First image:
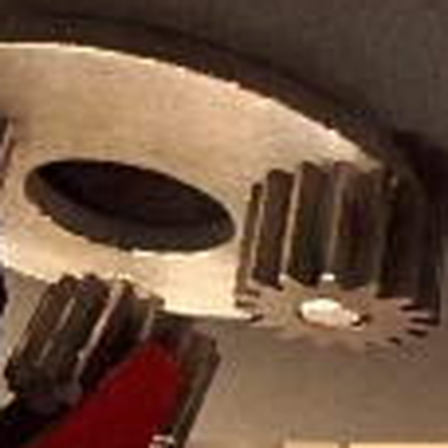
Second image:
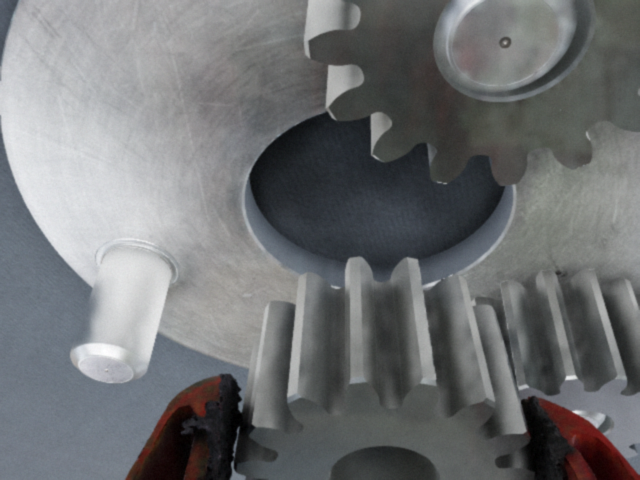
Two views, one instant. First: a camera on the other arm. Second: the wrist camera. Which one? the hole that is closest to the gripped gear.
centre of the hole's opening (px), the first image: x=128, y=212

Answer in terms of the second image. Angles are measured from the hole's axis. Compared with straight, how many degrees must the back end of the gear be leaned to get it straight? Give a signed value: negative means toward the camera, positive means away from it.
+13°

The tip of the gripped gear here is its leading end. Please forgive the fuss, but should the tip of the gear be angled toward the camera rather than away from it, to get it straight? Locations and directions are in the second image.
Yes
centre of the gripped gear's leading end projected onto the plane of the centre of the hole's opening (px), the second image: x=375, y=239
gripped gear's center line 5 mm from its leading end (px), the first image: x=125, y=342
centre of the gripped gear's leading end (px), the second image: x=376, y=351
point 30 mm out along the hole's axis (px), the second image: x=378, y=349
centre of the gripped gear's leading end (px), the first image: x=134, y=323
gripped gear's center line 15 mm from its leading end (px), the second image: x=380, y=422

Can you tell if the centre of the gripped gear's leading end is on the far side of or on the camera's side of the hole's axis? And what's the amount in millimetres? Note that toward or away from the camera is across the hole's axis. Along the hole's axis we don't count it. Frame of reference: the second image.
7.5 mm to the far side

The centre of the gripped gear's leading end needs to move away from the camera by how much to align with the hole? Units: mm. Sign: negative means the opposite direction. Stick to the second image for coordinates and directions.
-7.5

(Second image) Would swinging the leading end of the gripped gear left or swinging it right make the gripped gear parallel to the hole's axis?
right

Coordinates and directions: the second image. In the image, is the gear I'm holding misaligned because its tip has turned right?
No
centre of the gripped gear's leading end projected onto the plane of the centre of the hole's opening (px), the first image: x=157, y=222
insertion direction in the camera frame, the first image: [0.15, -0.82, 0.55]
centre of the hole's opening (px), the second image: x=376, y=213

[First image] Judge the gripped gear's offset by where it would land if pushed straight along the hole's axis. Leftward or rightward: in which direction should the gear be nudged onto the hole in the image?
Leftward

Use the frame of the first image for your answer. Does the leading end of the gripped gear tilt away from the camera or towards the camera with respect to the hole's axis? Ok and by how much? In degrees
5° away

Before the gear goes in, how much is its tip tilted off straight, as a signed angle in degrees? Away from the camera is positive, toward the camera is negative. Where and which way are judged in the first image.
+5°
